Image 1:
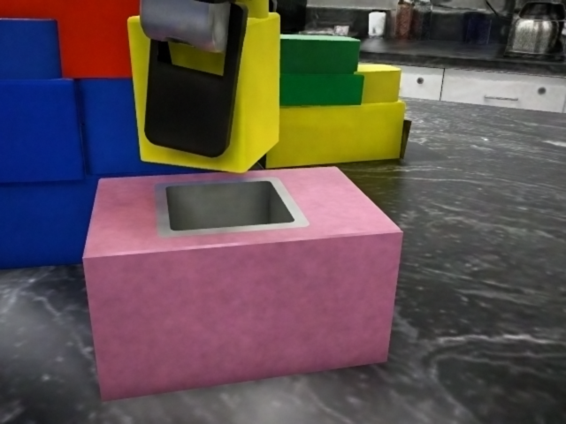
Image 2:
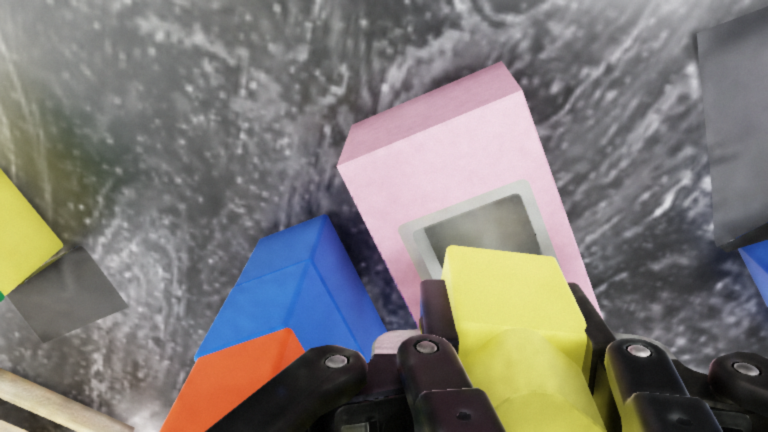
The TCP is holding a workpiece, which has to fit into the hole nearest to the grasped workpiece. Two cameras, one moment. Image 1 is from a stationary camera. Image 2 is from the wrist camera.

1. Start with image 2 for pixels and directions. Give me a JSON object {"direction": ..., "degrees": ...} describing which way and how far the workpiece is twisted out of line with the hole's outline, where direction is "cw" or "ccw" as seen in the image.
{"direction": "cw", "degrees": 30.7}
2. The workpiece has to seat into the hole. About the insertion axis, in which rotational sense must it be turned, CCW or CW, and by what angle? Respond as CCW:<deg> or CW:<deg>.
CCW:30.7
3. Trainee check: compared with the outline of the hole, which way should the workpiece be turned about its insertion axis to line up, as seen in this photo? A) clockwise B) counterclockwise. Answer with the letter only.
B
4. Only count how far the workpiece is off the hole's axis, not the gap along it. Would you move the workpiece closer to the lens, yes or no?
Yes
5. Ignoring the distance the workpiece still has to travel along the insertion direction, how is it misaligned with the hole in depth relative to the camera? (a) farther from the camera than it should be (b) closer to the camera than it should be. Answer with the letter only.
a
